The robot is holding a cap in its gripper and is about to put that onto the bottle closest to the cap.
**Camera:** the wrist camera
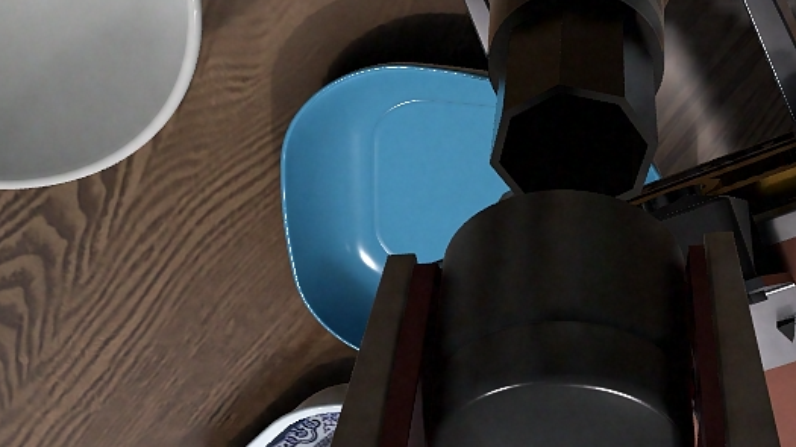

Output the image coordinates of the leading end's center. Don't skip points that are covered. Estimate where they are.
(563, 275)
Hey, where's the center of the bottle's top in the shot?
(573, 153)
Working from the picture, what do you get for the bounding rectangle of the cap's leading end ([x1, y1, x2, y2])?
[442, 190, 685, 349]
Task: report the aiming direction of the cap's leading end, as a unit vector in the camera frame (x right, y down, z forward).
[0.01, -0.67, 0.74]
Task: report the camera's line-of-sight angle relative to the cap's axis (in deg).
49.3°
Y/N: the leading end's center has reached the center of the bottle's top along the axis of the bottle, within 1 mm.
No
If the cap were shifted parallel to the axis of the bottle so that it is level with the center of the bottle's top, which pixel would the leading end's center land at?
(568, 130)
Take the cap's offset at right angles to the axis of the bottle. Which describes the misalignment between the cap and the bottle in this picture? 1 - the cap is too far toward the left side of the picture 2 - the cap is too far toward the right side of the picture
1
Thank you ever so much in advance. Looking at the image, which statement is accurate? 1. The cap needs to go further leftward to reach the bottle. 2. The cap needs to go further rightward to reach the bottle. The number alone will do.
2
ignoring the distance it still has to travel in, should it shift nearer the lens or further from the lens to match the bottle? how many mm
further from the lens, 4.3 mm
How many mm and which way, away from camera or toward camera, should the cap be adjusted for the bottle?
4.3 mm away from the camera.
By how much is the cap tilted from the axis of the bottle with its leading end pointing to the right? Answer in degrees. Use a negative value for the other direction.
-0.7
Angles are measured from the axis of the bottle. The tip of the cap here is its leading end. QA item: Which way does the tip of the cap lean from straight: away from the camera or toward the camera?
The tip leans 6.1° toward the camera.
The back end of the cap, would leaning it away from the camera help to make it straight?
No
